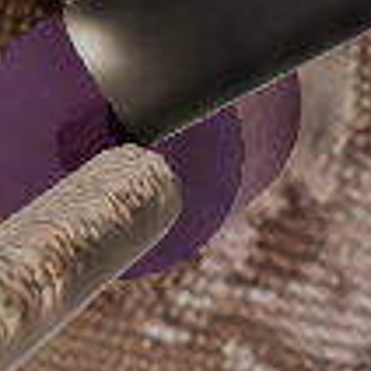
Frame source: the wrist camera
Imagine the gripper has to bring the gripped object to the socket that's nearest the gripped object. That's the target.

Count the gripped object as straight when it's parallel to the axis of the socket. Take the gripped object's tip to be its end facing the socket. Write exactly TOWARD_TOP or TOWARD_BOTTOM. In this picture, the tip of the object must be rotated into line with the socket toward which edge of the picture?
TOWARD_BOTTOM

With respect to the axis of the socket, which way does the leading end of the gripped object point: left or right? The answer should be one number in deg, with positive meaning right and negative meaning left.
+1.9
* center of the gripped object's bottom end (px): (136, 191)
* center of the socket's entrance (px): (103, 145)
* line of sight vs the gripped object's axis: 20.8°
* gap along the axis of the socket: 25 mm
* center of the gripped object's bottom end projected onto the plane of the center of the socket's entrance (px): (184, 156)
